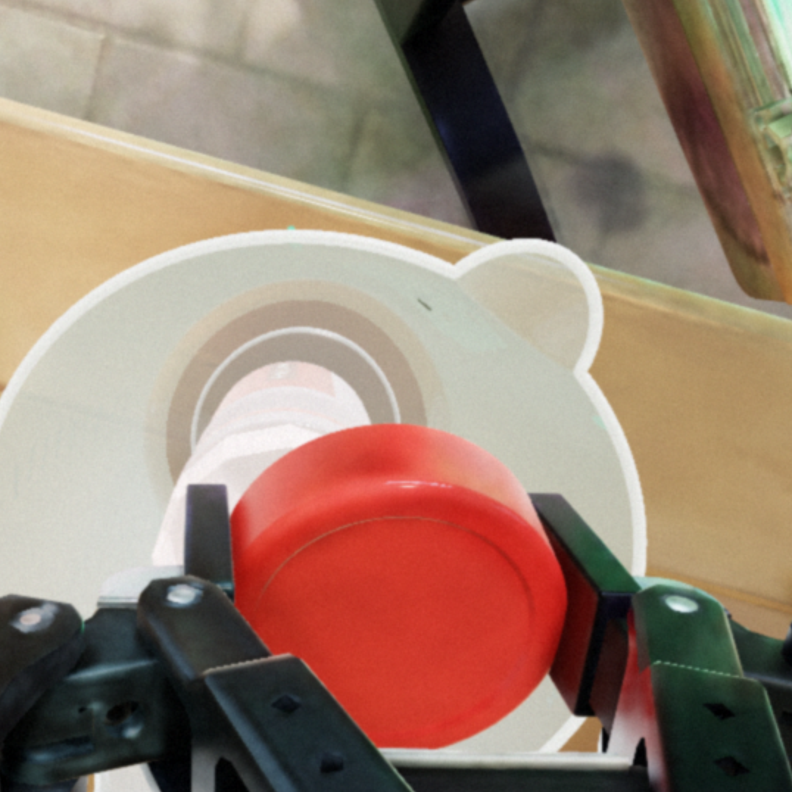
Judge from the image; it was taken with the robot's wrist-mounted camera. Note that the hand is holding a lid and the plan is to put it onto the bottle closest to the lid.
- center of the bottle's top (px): [279, 566]
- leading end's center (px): [377, 564]
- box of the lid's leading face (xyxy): [219, 422, 539, 683]
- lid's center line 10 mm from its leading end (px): [385, 599]
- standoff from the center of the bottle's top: 13.2 mm
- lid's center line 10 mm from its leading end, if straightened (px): [383, 583]
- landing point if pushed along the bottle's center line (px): [371, 541]
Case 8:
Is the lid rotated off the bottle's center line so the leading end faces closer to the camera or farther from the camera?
closer
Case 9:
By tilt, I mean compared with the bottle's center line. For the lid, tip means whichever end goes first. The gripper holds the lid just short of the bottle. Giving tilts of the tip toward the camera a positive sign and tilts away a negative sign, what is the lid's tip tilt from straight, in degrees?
+16°
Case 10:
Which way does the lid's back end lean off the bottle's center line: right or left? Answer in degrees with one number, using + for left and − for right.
-1
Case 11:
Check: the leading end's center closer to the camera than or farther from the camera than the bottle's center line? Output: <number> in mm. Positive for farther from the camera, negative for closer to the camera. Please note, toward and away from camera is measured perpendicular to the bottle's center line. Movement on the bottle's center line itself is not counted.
-3.2
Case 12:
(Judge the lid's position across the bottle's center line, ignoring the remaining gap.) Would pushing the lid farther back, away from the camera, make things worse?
No
